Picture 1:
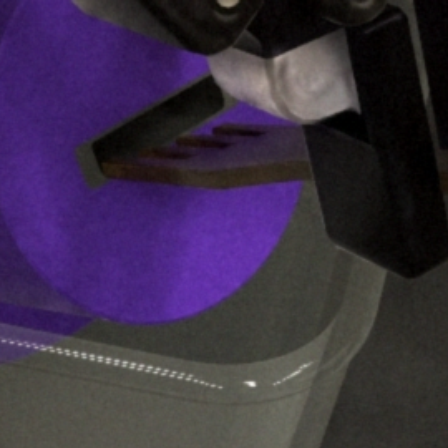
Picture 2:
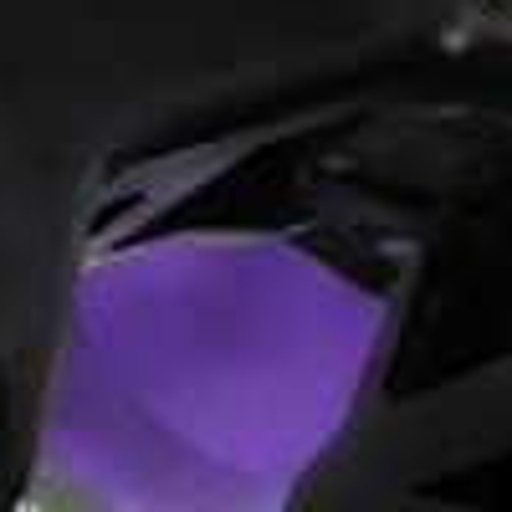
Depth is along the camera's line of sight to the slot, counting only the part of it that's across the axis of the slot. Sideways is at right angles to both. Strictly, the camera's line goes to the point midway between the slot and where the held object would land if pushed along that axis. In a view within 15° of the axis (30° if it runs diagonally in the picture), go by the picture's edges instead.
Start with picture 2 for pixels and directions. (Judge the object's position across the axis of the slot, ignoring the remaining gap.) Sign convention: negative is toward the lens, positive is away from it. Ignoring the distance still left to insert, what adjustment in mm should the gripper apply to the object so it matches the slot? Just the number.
-4

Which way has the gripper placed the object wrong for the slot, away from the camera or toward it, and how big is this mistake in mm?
Away from the camera, 4 mm.

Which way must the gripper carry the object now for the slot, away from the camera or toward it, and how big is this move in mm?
Toward the camera, 4 mm.

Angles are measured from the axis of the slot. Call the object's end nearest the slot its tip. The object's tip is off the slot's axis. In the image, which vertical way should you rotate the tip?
Down

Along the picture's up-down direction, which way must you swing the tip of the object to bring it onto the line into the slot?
Downward

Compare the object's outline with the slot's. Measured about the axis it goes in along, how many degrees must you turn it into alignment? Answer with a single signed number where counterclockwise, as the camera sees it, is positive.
+10 degrees

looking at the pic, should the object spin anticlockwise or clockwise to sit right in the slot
anticlockwise

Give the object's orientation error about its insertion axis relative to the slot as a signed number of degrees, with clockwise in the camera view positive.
10°
